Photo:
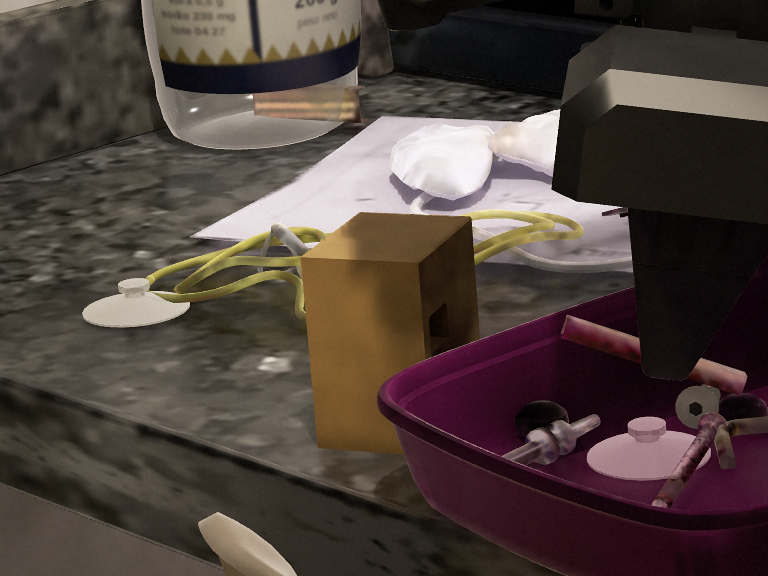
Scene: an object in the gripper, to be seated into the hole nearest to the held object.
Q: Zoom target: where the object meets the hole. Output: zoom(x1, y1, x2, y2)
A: zoom(380, 140, 710, 470)
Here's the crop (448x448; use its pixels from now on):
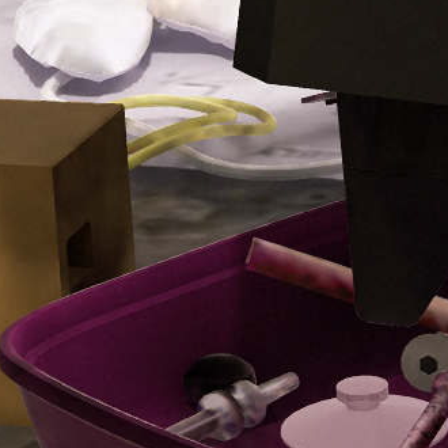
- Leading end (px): (250, 252)
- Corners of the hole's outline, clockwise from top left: (65, 241), (90, 219), (93, 267), (69, 290)
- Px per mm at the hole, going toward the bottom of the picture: 5.4
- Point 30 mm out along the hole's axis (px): (234, 263)
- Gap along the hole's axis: 32.9 mm
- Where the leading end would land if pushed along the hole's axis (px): (80, 243)

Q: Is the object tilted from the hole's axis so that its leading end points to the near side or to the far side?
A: Near side

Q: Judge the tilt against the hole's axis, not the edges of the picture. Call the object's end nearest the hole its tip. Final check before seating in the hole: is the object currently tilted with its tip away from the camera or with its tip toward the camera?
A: It is tilted with its tip 22° toward the camera.

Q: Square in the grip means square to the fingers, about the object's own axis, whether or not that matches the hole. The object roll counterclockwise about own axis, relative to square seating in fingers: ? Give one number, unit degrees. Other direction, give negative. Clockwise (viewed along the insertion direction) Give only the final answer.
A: -14

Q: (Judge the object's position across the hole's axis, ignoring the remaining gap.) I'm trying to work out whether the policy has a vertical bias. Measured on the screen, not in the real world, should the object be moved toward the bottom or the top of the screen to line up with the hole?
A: Bottom

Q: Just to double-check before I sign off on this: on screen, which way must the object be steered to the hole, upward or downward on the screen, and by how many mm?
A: Downward, 2.1 mm

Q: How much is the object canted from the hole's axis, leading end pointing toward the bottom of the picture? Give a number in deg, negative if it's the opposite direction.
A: -15

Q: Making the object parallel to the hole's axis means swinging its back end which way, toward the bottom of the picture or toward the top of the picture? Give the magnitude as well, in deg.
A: Up, 15°

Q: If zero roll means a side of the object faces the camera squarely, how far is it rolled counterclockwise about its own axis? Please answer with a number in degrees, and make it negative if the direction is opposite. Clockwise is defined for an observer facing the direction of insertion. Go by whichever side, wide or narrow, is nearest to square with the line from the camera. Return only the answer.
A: +7

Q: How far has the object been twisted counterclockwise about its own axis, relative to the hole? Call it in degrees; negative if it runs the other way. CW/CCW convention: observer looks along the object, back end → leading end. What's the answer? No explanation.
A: -14
